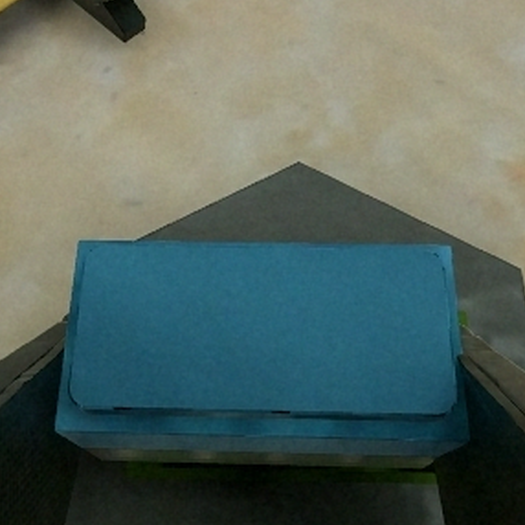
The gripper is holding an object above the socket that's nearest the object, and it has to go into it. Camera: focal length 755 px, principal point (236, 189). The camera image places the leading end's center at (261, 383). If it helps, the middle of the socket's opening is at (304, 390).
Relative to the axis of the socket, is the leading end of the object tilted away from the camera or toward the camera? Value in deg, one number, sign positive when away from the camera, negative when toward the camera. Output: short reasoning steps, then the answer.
Leading end at (261, 383)
30 mm back along its center line: (261, 346)
If it were straight, that would be at (263, 331)
The difference has a component of 15.1 px toward the camera
At about 5.57 px/mm, that's 15.1 / 5.57 = 2.7 mm
Its upper end leans asin(2.7 / 30) = 5° that way, so its leading end points away from the camera
Answer: 5
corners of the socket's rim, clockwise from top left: (159, 315), (448, 319), (468, 473), (147, 467)
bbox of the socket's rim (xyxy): [147, 315, 468, 473]
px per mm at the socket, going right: 4.7
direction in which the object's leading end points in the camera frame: [0.03, 0.44, 0.90]
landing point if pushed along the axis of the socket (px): (261, 390)
